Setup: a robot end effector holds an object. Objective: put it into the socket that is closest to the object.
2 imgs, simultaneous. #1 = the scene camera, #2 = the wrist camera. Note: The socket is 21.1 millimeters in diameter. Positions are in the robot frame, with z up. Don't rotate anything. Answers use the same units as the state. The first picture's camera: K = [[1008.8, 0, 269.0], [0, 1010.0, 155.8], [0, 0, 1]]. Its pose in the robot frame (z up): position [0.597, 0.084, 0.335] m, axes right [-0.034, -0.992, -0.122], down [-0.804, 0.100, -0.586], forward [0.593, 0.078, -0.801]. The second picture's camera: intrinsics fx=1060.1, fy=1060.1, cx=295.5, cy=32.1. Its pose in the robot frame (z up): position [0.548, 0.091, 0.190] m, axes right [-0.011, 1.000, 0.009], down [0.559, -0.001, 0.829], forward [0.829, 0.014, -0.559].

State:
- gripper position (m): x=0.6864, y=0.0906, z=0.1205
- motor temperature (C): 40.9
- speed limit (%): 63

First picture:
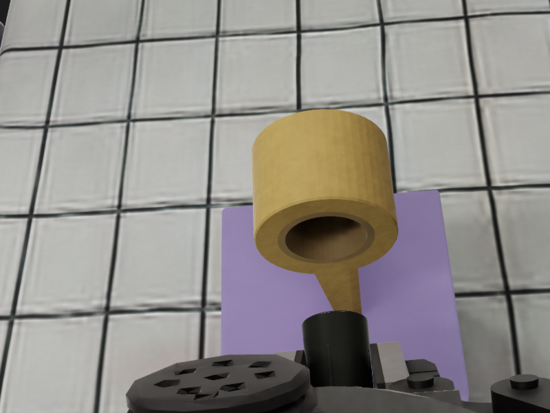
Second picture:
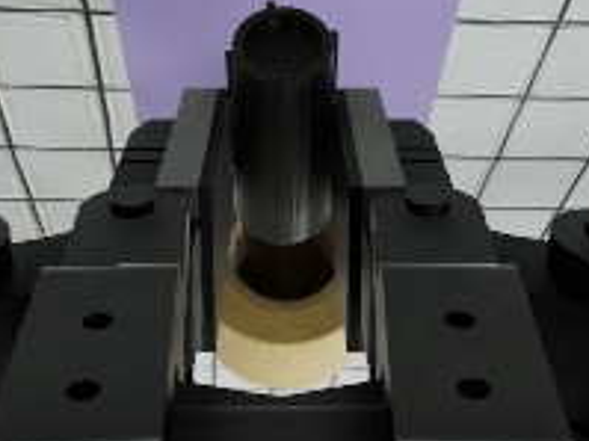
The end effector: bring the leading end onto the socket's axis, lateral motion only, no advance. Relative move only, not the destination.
x=0.0000, y=0.0005, z=-0.0029
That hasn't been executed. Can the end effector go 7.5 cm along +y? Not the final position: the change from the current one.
x=0.0000, y=0.0750, z=0.0000
